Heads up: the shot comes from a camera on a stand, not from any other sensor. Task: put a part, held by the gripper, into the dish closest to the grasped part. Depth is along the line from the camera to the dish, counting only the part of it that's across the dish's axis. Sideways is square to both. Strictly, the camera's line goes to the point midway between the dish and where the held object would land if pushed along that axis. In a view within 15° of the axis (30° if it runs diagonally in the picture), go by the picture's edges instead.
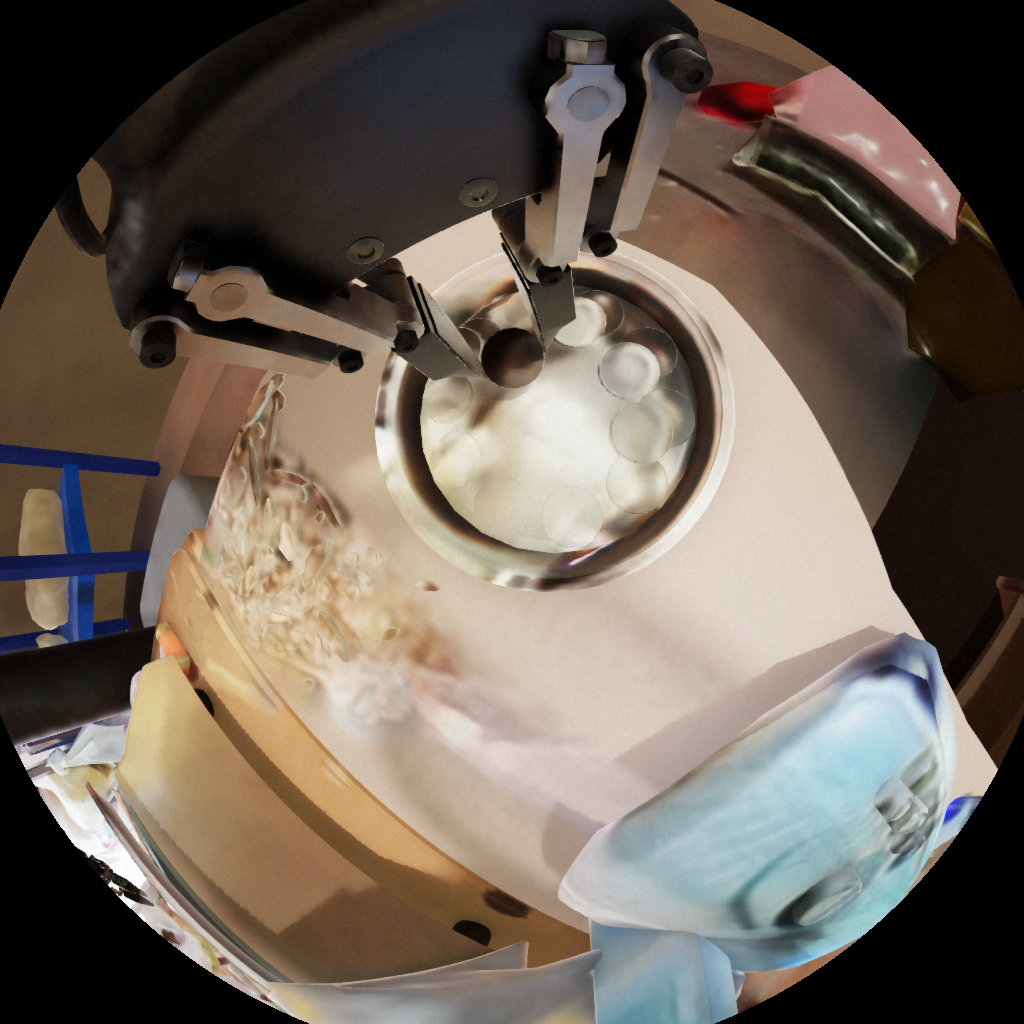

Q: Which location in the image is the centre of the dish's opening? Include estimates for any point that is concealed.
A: (541, 394)
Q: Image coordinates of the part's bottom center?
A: (512, 358)
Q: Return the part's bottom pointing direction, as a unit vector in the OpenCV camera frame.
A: [0.15, -0.14, 0.98]
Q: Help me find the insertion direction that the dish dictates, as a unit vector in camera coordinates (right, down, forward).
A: [0.24, 0.01, 0.97]
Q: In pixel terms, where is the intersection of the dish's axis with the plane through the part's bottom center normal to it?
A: (540, 391)
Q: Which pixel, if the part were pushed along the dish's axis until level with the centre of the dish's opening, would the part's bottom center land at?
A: (514, 361)
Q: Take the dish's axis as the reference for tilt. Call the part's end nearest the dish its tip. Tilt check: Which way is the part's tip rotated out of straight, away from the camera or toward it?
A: The tip is rotated 10° away from the camera.
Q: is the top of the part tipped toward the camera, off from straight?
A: yes
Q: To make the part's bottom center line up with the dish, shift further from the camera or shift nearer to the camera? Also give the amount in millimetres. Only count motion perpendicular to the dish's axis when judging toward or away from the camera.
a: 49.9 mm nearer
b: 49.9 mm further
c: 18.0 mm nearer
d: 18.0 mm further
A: c
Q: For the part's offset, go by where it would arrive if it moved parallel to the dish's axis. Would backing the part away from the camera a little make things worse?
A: Yes
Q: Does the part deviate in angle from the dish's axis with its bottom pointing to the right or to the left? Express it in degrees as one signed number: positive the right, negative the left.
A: 0
